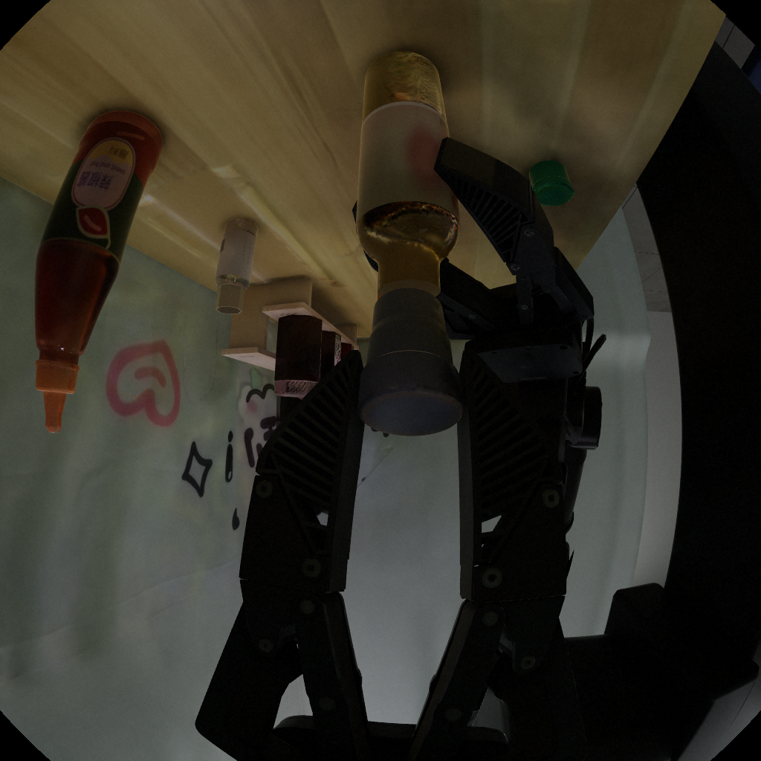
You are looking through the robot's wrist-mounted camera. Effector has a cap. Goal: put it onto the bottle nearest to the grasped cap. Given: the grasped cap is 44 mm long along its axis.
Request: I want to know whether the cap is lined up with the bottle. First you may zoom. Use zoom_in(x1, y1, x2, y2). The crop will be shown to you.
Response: zoom_in(280, 230, 530, 480)
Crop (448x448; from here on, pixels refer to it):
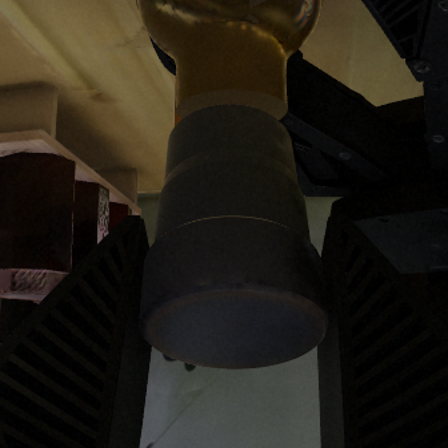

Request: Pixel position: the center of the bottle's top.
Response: (231, 110)

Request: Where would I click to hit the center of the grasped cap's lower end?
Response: (230, 147)

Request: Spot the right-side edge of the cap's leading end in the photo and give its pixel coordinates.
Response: (292, 147)

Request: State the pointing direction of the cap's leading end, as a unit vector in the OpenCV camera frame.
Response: [0.04, -0.85, 0.53]

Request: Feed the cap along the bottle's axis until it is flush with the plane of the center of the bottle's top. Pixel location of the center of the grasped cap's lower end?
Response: (229, 103)

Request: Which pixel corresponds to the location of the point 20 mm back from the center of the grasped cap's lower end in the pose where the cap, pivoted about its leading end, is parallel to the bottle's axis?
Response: (230, 239)

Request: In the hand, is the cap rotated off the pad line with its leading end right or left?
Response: Left

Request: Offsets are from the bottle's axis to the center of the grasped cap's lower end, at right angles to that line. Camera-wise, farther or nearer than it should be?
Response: Nearer

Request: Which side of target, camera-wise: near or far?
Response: Near.

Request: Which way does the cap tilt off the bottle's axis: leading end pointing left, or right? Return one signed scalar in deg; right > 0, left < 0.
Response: 0

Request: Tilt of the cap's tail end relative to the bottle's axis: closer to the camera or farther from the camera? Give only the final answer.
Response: Closer

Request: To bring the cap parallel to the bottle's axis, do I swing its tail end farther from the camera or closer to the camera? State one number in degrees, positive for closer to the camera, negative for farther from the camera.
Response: -25

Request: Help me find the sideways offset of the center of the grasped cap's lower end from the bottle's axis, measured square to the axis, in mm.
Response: 5
